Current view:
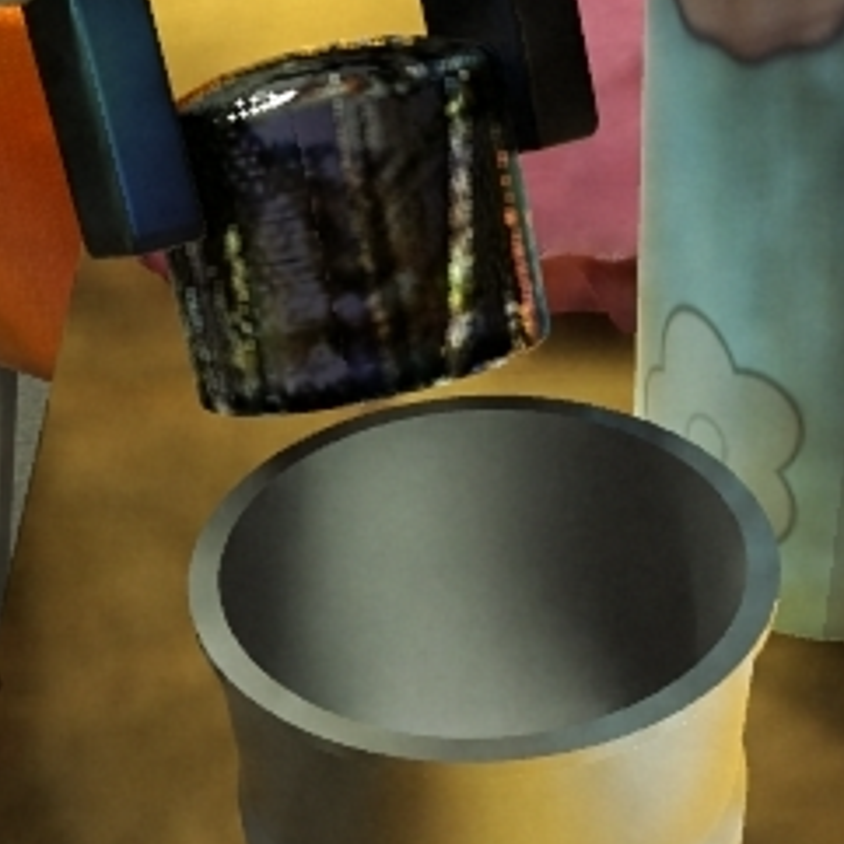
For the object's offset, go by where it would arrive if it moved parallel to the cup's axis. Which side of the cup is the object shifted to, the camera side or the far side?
The far side, 21.8 mm.
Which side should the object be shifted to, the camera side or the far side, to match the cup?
The camera side, 21.8 mm.
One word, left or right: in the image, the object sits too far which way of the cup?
left
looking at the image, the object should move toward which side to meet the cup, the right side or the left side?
the right side
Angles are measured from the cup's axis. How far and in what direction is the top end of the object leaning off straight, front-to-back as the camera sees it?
21° away from the camera
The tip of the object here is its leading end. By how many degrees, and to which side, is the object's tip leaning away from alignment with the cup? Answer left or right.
8 degrees, right
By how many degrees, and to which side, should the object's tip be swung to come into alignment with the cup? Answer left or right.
8 degrees, left
